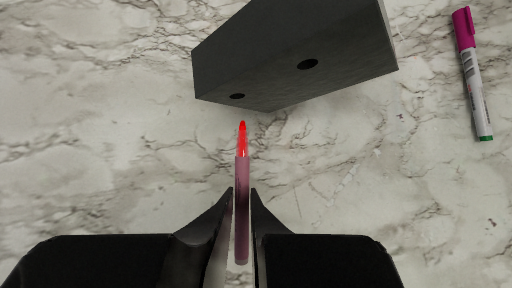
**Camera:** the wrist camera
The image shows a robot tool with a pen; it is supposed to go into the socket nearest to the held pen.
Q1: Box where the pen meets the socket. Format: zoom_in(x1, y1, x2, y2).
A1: zoom_in(190, 80, 310, 200)
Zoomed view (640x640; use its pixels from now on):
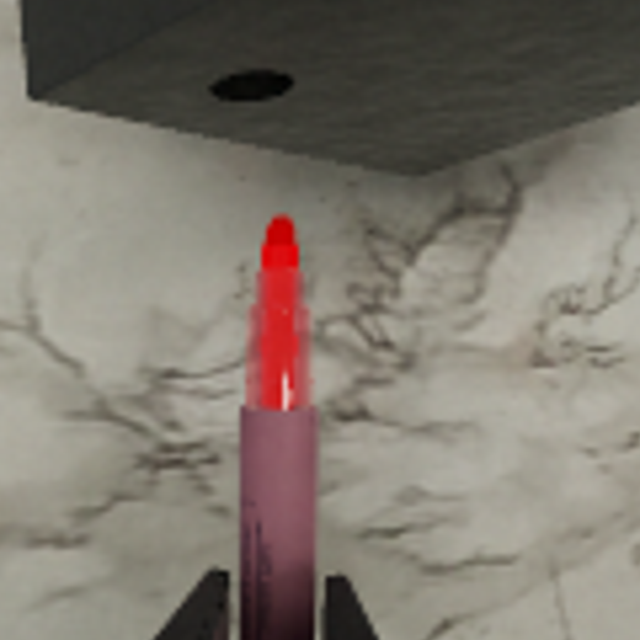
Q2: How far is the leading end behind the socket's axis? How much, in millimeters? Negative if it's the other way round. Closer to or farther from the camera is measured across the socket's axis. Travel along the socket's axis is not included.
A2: 0
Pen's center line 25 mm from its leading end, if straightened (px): [302, 398]
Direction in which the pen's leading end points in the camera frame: [0.01, -1.00, -0.04]
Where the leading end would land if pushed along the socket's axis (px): [265, 86]
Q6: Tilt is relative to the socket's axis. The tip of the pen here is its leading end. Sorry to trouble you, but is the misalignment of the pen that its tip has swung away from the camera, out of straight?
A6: No
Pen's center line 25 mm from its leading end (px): [279, 398]
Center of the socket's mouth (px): [252, 86]
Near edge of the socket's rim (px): [250, 71]
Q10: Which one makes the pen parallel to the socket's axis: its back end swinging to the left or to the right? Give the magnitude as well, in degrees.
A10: 7° right
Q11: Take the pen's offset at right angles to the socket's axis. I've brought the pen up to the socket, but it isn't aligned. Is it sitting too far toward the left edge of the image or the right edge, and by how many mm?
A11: The right edge, 2 mm
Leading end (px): [280, 214]
